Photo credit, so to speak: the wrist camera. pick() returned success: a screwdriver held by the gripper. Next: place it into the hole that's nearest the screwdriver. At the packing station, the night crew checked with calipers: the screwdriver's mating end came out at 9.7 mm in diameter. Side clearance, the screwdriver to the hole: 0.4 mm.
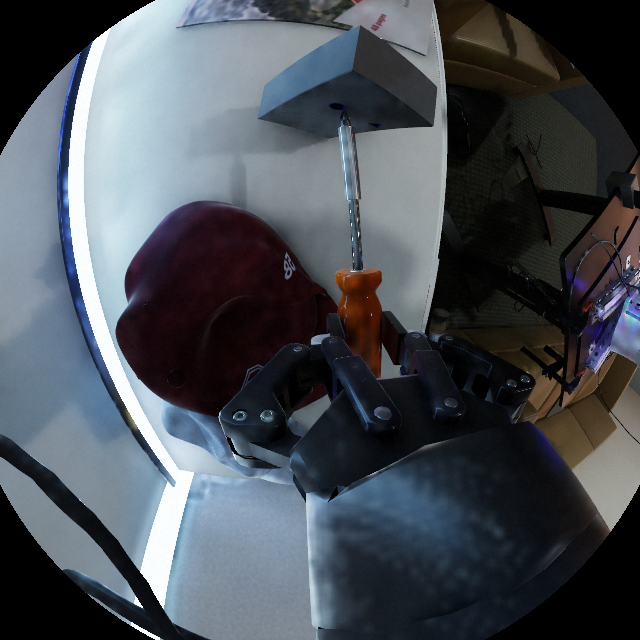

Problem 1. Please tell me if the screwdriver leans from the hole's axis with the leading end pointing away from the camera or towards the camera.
Away
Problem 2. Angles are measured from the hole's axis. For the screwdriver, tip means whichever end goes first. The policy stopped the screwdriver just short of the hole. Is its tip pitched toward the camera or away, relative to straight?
Its tip is pitched away from the camera.
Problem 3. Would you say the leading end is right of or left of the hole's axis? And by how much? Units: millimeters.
Right, 4.2 mm
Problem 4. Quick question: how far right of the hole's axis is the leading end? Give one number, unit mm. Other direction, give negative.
4.2
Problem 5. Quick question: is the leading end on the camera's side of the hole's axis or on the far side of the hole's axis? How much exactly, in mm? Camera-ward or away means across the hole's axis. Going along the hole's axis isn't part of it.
Camera's side, 2.6 mm
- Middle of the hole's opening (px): (337, 106)
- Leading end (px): (344, 111)
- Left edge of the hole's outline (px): (329, 105)
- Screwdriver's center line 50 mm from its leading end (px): (352, 184)
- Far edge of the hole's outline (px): (337, 109)
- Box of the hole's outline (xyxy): [329, 103, 346, 109]
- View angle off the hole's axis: 66°
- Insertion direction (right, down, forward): [0.15, -0.89, -0.42]
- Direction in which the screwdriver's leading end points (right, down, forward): [-0.09, -0.92, -0.37]
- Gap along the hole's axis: 3.8 mm
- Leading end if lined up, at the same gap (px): (336, 111)
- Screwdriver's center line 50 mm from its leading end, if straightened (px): (332, 183)
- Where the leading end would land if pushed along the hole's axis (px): (344, 106)
